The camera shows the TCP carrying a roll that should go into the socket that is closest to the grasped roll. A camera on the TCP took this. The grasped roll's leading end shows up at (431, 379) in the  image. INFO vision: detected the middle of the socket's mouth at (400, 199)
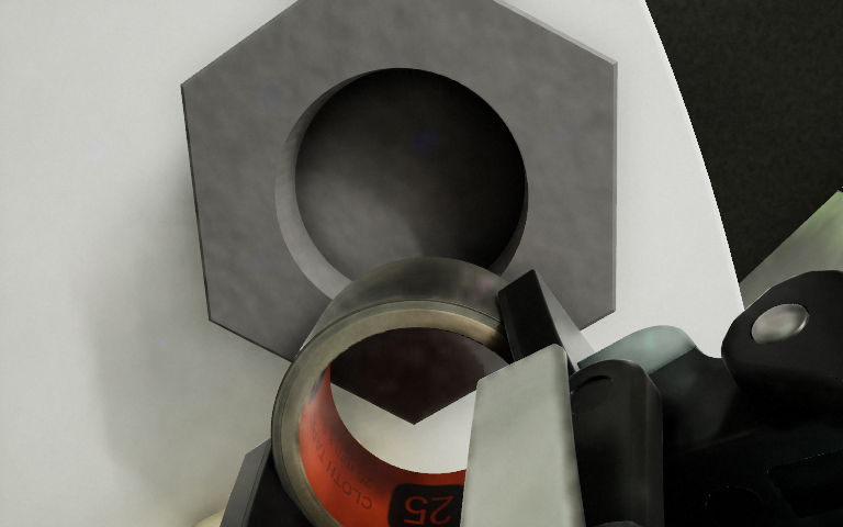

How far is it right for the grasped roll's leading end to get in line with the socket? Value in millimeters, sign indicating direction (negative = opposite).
-15.4

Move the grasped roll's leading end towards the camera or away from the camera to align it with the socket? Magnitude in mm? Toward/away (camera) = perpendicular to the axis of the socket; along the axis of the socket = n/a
towards, 27.9 mm

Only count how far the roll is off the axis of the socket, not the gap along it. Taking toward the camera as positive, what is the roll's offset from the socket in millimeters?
-27.9 mm

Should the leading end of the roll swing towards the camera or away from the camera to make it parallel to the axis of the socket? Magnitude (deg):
towards, 1°

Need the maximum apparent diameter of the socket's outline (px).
256 px

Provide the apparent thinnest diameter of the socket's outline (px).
249 px

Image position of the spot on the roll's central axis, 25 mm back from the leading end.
(421, 442)

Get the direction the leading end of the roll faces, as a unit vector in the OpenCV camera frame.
[0.07, -0.24, 0.97]

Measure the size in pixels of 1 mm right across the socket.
5.5

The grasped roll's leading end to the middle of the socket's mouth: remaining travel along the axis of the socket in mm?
Unclear from nearly end-on: about 5 to 21 mm. A look from the side would help.

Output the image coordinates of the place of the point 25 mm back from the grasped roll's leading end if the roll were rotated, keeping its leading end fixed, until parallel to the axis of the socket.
(419, 443)

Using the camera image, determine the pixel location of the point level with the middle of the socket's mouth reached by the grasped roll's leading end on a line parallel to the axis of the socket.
(434, 362)
